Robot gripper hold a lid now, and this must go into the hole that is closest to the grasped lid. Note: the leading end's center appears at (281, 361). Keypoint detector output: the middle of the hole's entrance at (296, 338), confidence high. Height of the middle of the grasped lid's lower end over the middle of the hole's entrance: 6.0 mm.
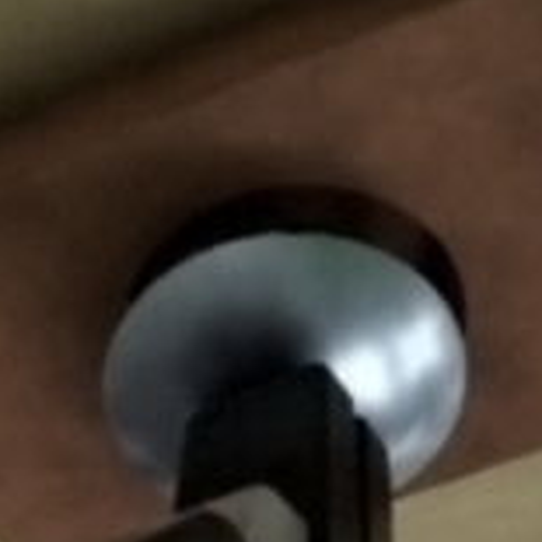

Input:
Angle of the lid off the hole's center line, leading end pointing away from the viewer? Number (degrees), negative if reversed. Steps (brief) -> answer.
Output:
If it were straight, the lid would be seen about 39° from end-on
It's seen about 36° from end-on
Its back end leans 39 - 36 = 3° toward the viewer, so its leading end points away from the viewer
=> 3
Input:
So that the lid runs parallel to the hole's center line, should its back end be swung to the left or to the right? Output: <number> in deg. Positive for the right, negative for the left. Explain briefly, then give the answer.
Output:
Leading end at (281, 361)
10 mm back along its center line: (287, 403)
If it were straight, that would be at (287, 406)
The difference has a component of 0.0 px to the right
At about 7.31 px/mm, that's 0.0 / 7.31 = 0.0 mm
Its back end leans asin(0.0 / 10) = 0° that way
=> 0
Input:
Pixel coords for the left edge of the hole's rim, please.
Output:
(125, 363)
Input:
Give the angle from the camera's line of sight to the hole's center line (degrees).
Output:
38
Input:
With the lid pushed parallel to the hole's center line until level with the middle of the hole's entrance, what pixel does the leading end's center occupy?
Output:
(278, 336)
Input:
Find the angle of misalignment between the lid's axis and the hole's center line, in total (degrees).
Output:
3
